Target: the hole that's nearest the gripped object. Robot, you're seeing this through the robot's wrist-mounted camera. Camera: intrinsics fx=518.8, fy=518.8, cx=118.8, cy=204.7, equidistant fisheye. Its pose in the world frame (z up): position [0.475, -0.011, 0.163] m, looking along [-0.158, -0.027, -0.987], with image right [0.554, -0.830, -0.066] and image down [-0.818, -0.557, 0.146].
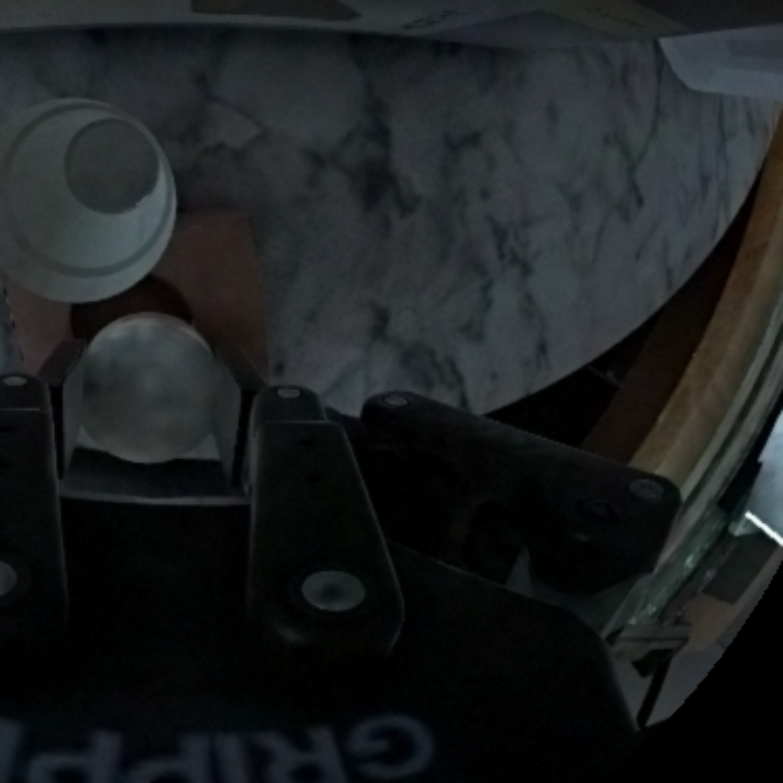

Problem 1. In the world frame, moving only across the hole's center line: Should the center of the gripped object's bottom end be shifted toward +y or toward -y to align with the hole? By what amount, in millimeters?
+y, 10 mm
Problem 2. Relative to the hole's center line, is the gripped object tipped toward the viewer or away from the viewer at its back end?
Toward
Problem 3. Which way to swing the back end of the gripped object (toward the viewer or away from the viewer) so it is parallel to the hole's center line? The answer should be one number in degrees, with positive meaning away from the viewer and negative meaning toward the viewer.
8
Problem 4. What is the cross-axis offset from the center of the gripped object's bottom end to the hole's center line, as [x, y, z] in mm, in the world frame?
[3.9, 9.7, 0.0]
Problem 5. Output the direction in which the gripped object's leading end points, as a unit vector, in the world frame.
[-0.12, -0.08, -0.99]
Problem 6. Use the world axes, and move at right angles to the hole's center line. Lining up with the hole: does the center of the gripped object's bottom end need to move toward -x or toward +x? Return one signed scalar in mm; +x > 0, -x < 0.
4
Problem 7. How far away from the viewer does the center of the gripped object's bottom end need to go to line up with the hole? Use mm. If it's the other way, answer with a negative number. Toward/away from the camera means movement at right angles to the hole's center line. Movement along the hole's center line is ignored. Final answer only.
-8
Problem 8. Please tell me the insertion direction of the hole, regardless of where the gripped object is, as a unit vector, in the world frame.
[0.00, 0.00, -1.00]
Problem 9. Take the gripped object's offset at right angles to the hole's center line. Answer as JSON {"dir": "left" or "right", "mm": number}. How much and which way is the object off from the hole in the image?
{"dir": "right", "mm": 6}
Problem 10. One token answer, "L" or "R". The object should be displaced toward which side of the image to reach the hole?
L
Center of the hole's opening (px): [129, 332]
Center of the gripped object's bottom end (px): [148, 377]
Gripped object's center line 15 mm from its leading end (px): [148, 397]
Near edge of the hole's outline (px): [133, 269]
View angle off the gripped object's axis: 19 degrees
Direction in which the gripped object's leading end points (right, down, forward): [0.06, 0.00, 1.00]
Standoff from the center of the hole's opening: 12 mm
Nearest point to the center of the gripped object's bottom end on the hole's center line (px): [127, 348]
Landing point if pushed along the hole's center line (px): [149, 359]
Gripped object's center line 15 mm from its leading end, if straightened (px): [147, 405]
